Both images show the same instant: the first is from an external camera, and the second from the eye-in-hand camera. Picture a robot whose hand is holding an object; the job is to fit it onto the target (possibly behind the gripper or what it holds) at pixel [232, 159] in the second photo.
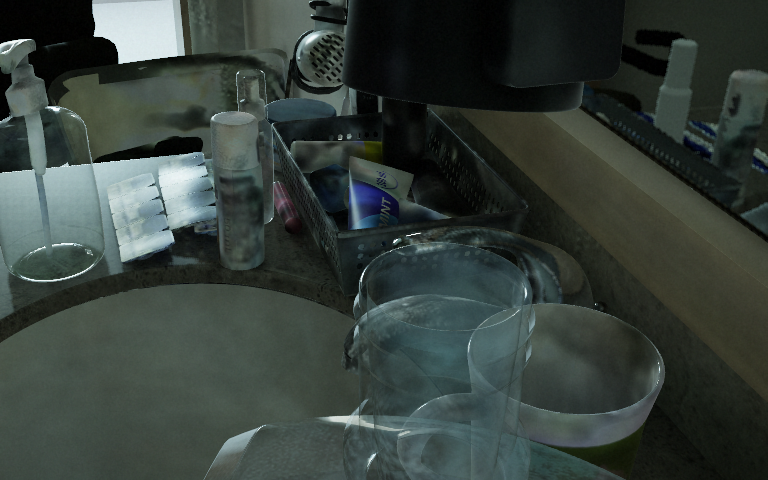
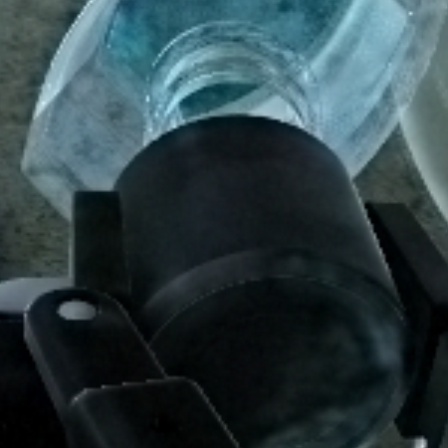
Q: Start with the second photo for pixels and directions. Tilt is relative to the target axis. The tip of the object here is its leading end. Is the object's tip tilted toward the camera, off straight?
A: Yes.
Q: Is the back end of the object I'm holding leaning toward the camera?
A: No.
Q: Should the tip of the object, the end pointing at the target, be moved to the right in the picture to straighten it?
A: Yes
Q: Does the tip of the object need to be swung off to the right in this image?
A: Yes.
